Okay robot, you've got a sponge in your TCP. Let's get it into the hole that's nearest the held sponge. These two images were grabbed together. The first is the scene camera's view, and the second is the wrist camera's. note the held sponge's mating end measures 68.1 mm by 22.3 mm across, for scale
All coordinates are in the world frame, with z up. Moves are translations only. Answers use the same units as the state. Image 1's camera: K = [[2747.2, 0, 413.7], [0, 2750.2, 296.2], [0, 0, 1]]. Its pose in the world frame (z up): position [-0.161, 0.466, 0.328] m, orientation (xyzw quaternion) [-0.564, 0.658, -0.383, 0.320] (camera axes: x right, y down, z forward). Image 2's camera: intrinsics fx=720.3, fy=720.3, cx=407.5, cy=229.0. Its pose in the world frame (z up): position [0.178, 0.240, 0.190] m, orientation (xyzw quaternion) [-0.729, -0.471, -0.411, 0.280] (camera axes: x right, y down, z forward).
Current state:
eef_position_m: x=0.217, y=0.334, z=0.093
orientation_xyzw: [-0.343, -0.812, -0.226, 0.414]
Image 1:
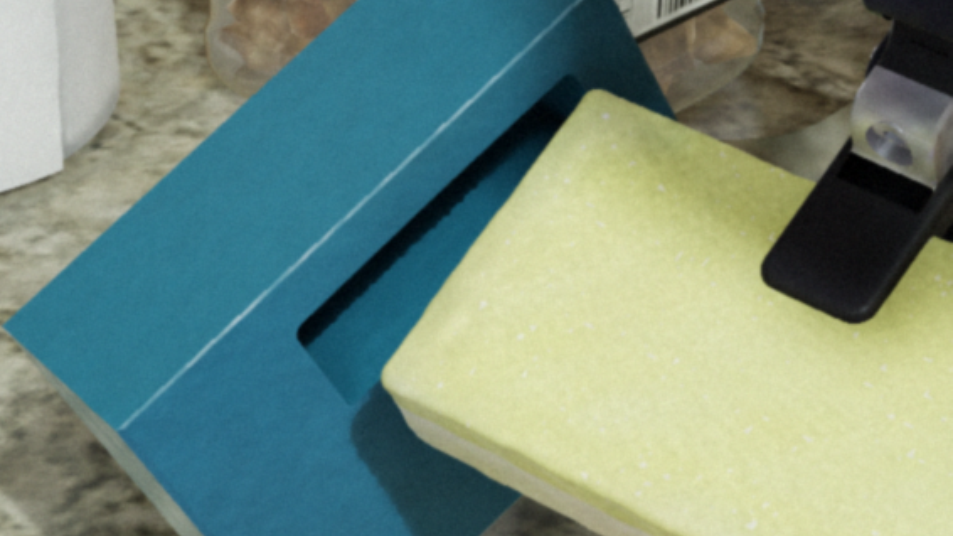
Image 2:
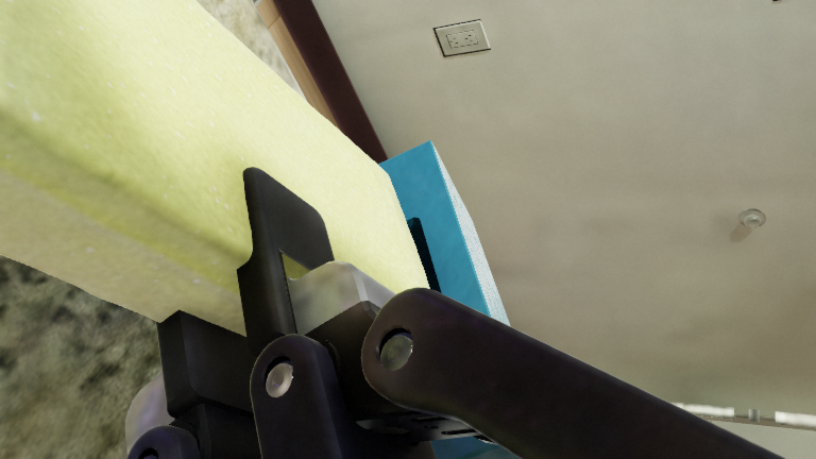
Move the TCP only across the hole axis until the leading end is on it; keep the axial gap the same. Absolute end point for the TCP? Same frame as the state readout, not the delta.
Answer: x=0.217, y=0.334, z=0.091
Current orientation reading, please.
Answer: [-0.343, -0.812, -0.226, 0.414]
